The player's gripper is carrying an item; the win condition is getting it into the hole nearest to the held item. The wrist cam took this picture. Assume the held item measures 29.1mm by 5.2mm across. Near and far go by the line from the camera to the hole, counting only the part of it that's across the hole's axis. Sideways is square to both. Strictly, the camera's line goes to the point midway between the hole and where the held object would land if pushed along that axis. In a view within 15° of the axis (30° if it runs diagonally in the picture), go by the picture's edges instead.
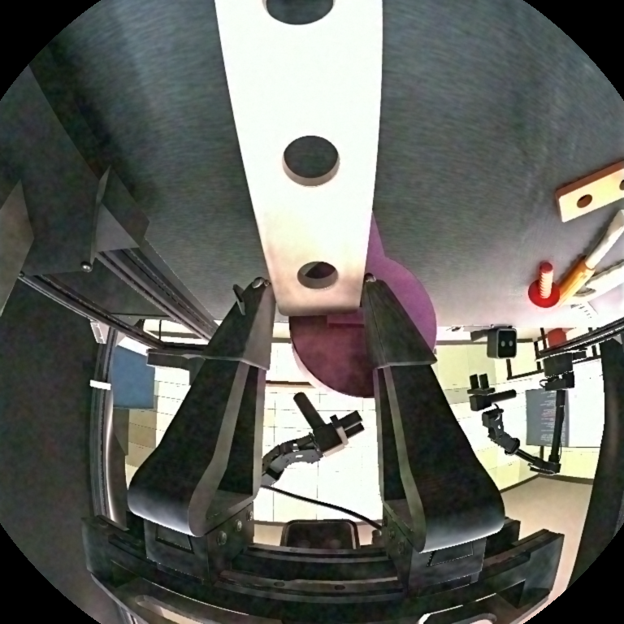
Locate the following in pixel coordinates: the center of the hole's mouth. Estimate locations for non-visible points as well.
(368, 317)
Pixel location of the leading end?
(319, 310)
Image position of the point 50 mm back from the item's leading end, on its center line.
(311, 186)
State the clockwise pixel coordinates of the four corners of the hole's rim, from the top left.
(327, 306), (405, 308), (407, 329), (327, 327)
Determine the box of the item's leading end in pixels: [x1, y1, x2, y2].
[281, 303, 357, 317]
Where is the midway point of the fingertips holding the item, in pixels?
(317, 282)
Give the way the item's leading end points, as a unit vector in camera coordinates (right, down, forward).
[0.05, 0.58, 0.81]
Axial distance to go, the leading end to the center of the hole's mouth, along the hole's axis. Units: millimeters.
2.6 mm
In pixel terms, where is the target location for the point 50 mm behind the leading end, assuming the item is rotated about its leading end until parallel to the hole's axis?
(337, 225)
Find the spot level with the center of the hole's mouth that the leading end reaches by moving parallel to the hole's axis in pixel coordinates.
(318, 312)
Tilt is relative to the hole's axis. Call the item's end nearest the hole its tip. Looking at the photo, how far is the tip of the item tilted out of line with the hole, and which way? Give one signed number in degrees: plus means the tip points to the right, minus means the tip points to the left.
12°
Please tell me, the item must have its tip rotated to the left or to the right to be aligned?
To the left.
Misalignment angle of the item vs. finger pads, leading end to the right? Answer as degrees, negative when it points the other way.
-2
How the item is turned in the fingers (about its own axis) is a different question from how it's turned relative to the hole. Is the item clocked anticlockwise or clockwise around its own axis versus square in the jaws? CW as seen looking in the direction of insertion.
anticlockwise
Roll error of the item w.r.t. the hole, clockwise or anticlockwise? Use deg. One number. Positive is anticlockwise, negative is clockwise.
2
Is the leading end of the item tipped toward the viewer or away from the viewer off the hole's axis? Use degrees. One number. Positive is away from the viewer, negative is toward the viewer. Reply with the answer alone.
-12
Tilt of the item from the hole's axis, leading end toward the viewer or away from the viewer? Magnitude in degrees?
toward, 12°
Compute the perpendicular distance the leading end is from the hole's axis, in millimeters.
19.5 mm
